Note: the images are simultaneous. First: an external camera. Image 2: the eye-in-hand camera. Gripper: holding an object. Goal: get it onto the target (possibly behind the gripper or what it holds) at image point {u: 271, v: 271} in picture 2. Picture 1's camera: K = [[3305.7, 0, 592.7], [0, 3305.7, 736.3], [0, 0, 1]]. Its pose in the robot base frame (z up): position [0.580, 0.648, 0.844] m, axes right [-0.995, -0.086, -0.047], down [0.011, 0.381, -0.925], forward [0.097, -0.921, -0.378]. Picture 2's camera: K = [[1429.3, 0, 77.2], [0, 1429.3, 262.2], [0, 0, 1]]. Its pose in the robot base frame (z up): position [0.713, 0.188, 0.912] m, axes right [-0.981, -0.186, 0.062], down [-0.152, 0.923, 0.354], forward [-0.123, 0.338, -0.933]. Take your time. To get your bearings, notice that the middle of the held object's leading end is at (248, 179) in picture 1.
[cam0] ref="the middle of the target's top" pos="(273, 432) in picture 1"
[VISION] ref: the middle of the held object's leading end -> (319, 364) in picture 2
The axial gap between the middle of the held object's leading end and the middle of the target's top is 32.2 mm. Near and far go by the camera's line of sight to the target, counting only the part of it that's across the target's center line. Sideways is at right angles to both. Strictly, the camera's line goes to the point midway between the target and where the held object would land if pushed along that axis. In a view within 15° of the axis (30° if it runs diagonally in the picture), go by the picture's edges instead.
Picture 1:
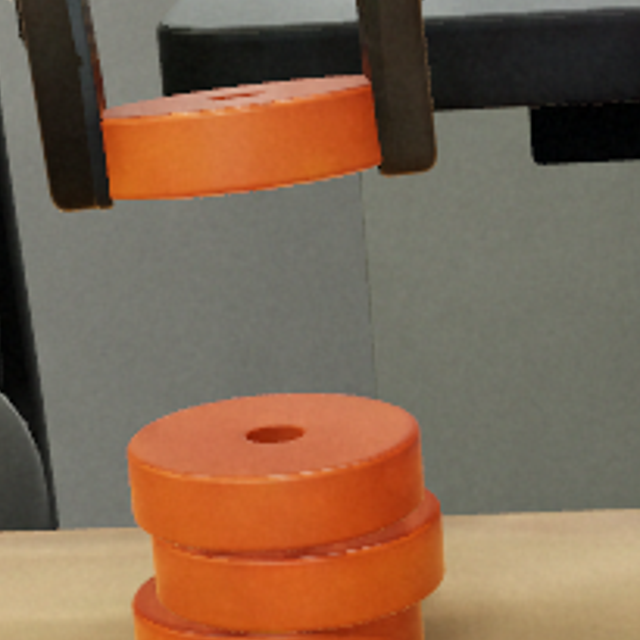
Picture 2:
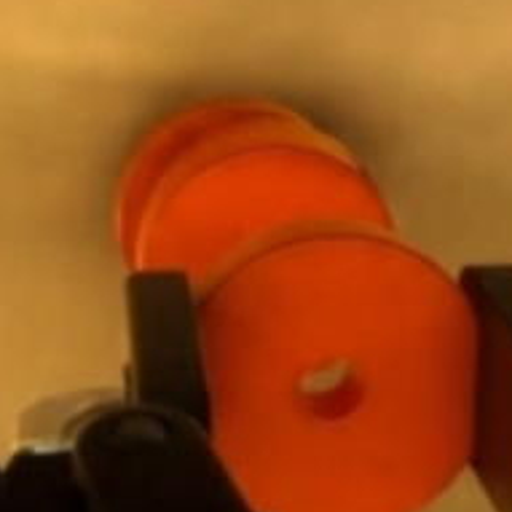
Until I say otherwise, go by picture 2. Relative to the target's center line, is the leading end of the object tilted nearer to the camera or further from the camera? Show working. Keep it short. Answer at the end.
If it were straight, the object would be seen about 28° from end-on
It's seen about 20° from end-on
Its rear end leans 28 - 20 = 8° nearer to the camera, so its leading end points further from the camera
So: further
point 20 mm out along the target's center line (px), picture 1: (259, 277)
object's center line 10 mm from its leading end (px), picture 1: (236, 97)
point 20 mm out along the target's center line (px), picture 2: (301, 327)
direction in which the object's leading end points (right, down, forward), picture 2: [0.00, -0.24, 0.97]
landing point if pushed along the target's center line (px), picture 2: (269, 268)
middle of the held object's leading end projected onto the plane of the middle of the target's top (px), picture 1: (270, 432)

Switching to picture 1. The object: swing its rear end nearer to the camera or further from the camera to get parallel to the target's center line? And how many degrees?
nearer, 7 deg

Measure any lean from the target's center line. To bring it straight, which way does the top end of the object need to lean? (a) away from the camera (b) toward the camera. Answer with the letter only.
b
